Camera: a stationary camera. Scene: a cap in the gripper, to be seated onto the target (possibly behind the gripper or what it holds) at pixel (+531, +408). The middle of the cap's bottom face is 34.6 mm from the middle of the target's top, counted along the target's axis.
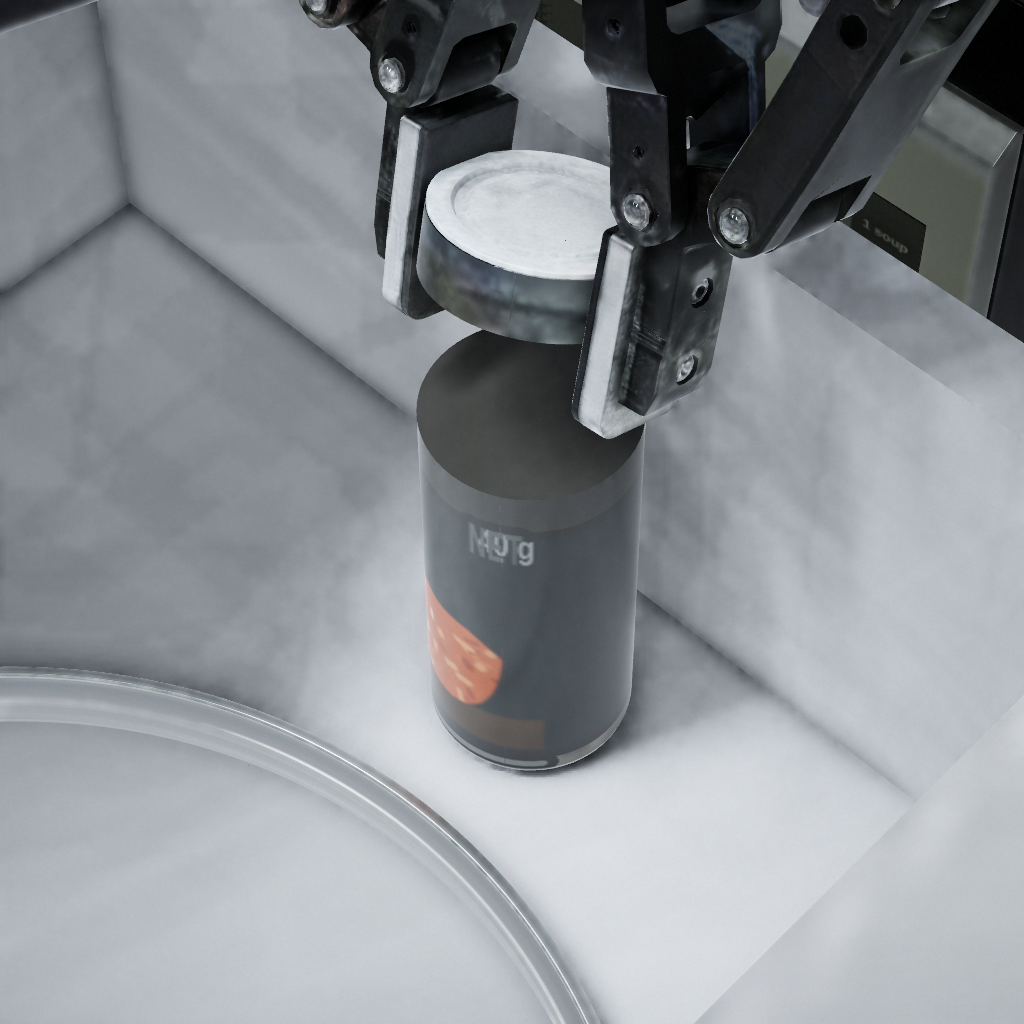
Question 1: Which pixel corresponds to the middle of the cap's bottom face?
x=538, y=278

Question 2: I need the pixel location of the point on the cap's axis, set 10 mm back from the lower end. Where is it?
x=546, y=225

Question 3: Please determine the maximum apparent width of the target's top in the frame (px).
228 px

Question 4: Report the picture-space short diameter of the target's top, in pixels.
177 px

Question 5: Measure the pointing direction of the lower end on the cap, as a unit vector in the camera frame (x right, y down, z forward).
[-0.13, 0.81, 0.57]

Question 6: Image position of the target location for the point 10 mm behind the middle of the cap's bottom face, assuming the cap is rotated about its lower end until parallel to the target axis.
x=538, y=237

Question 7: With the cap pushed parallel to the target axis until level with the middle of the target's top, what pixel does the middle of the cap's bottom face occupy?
x=537, y=409

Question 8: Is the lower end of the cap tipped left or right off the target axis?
Left

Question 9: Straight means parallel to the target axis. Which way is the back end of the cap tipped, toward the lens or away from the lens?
Away from the lens
